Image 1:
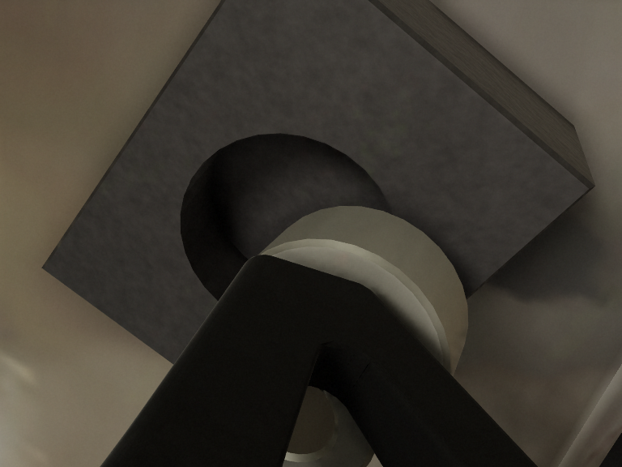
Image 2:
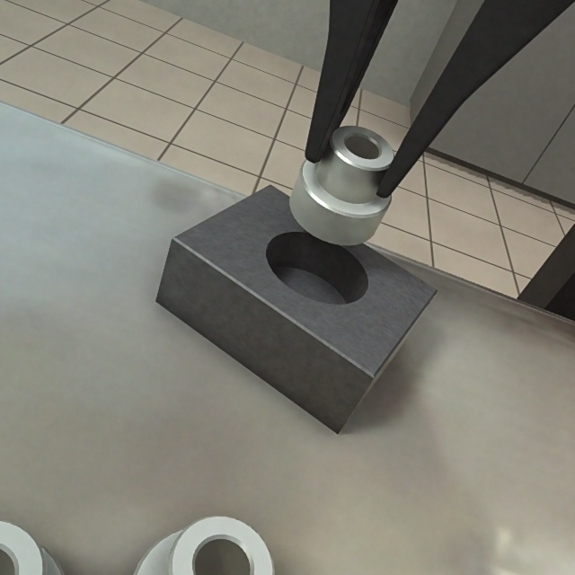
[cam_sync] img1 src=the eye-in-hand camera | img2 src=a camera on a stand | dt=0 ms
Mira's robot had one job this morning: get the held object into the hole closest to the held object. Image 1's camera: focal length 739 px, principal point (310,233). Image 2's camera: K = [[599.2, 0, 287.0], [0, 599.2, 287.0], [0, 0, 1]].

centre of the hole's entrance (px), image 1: (286,239)
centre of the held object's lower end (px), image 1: (360,307)
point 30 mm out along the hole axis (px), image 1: (228,355)
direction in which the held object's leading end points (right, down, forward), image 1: [0.36, -0.36, 0.86]
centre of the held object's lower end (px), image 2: (334,211)
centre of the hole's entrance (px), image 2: (317,265)
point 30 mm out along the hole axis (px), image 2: (355,186)
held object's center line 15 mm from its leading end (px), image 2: (350,175)
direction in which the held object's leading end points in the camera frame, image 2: [-0.26, 0.62, 0.74]
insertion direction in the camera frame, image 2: [-0.32, 0.73, 0.61]
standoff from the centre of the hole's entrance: 12.6 mm
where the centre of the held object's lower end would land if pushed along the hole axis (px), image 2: (320,241)
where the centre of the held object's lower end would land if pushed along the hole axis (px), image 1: (371,263)
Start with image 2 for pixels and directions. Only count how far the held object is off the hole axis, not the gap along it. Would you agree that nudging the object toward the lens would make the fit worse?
No
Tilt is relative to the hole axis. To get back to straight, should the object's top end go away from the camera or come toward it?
Away
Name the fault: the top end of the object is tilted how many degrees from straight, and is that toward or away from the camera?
10.4 degrees toward the camera
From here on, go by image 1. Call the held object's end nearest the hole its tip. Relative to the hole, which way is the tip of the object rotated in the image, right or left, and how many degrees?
Right, 10.3 degrees
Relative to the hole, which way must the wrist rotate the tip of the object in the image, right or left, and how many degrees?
Left, 10.3 degrees
